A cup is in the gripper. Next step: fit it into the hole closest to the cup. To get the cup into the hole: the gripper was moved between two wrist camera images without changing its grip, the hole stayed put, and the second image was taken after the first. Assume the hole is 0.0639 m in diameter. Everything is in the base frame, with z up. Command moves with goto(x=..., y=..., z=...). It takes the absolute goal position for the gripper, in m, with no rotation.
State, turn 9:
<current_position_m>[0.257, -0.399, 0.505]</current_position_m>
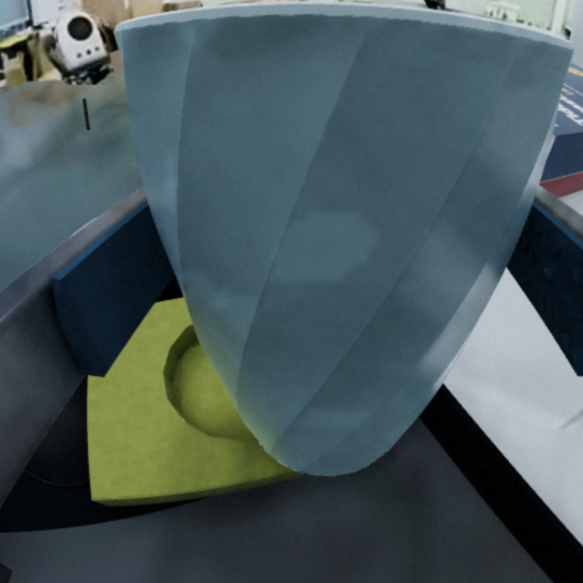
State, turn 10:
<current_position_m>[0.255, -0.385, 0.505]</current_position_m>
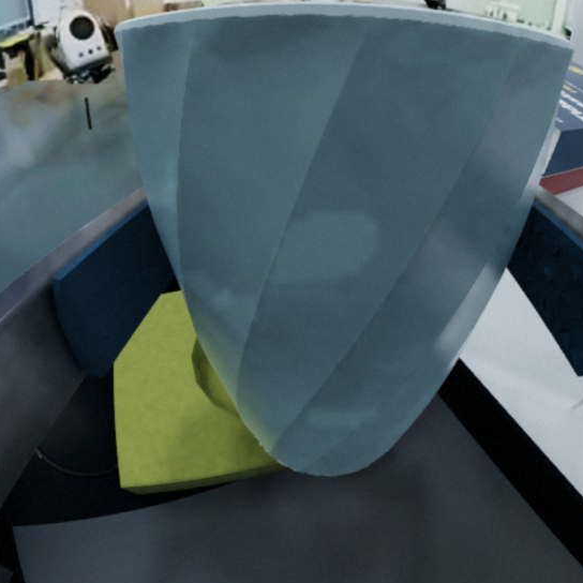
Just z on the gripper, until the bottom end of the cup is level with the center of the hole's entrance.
goto(x=0.255, y=-0.385, z=0.500)

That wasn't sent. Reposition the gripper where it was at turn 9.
goto(x=0.257, y=-0.399, z=0.505)
